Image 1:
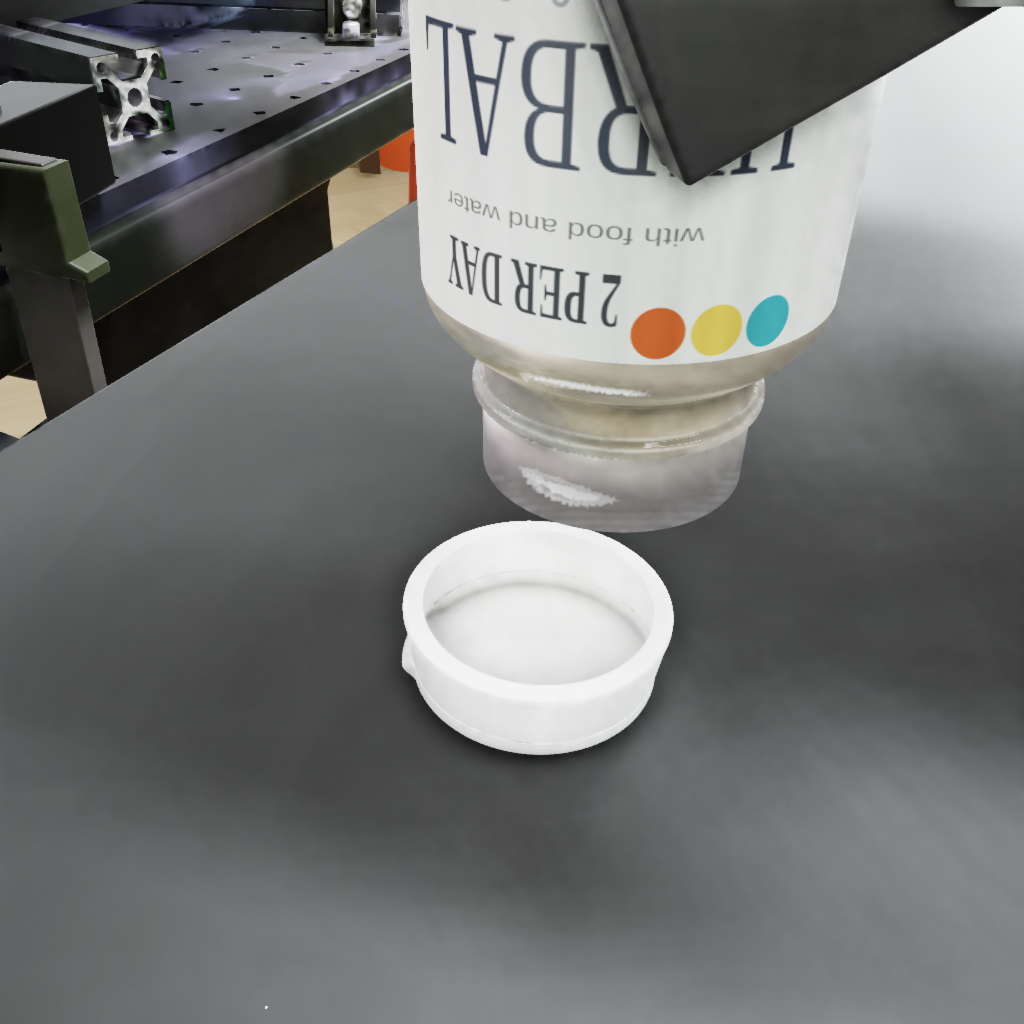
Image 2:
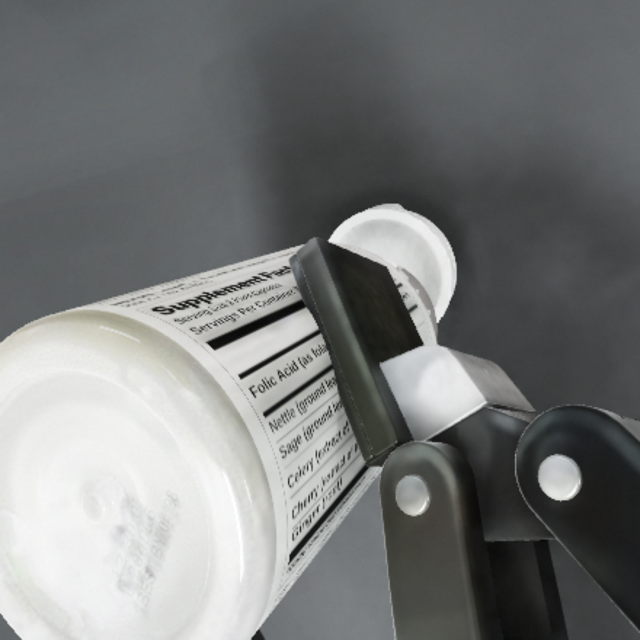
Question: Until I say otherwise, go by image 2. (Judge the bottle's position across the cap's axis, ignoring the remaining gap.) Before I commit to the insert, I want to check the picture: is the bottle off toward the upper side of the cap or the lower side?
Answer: It's off toward the lower side in the picture.
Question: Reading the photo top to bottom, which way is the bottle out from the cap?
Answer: Toward the bottom
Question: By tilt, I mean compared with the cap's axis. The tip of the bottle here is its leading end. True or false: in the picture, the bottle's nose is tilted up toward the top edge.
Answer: False
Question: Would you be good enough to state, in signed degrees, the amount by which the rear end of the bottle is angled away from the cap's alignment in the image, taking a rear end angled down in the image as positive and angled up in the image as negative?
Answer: -2°
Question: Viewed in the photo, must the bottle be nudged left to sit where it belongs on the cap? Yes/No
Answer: Yes
